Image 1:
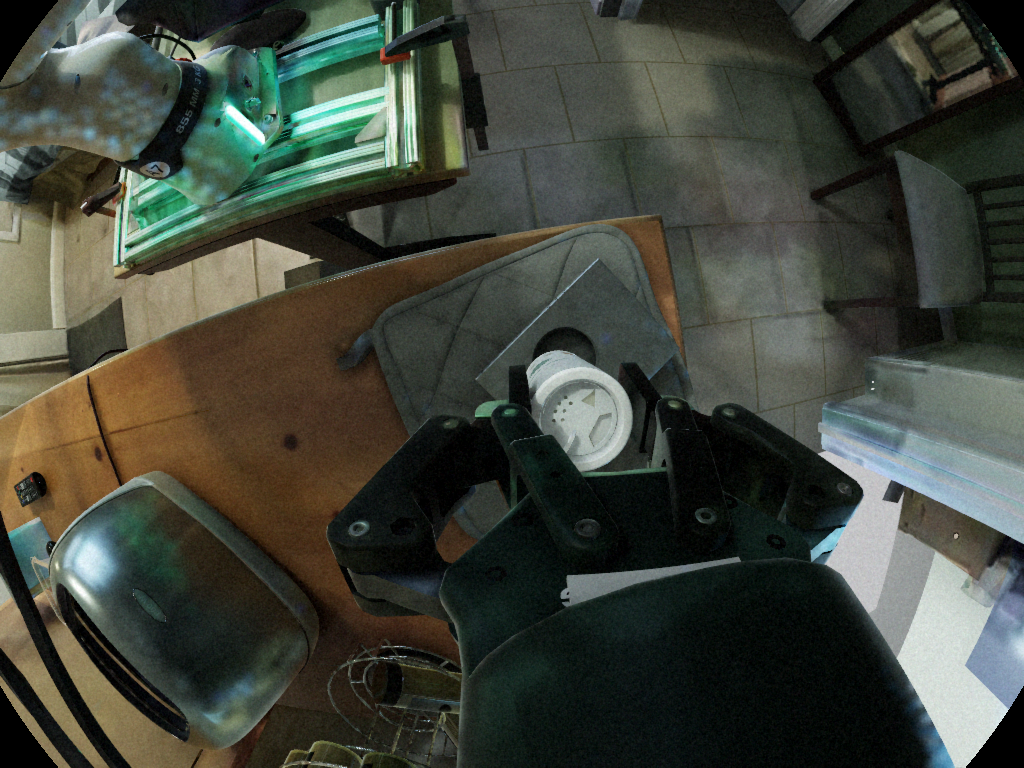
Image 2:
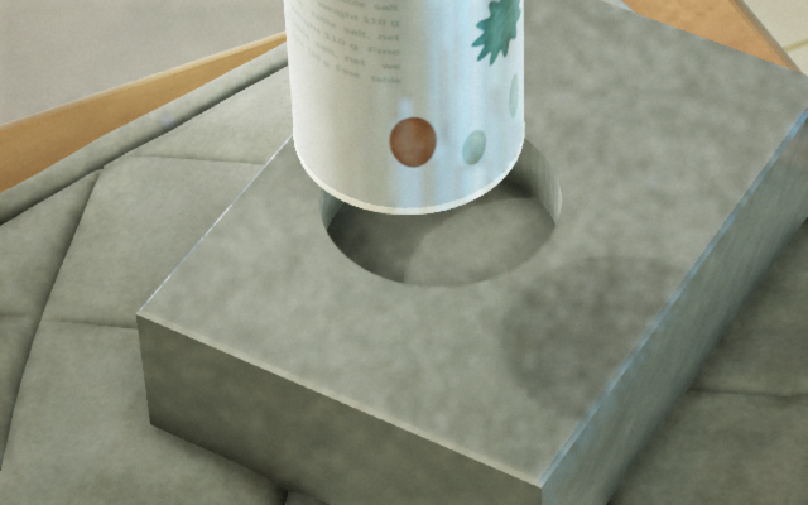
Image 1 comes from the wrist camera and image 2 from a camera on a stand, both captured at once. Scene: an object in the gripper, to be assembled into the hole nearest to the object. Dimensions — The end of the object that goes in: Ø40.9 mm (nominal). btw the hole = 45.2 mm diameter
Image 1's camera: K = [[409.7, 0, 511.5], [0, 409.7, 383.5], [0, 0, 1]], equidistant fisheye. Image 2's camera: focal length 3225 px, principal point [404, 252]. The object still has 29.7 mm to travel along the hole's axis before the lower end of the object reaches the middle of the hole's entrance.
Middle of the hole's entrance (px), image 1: [566, 361]
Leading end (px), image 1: [558, 384]
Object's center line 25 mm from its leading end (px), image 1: [562, 392]
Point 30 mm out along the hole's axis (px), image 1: [572, 365]
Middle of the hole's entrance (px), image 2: [440, 199]
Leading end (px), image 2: [409, 133]
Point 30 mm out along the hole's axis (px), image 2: [436, 81]
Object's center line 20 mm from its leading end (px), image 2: [406, 51]
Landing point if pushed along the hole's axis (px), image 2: [413, 249]
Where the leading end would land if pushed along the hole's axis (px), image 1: [553, 378]
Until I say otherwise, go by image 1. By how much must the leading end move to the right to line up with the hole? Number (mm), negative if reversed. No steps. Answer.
8.1
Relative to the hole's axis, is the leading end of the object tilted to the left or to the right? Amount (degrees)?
0°
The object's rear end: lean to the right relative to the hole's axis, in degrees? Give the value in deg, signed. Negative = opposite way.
0
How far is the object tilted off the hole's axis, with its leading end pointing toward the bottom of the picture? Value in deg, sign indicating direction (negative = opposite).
-1
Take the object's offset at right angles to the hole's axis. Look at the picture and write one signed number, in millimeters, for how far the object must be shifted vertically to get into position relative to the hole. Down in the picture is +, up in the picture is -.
-11.4 mm
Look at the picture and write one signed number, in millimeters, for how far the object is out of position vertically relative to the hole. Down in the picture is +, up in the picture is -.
+11.4 mm
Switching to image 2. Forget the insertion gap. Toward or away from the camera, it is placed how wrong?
Too much toward the camera
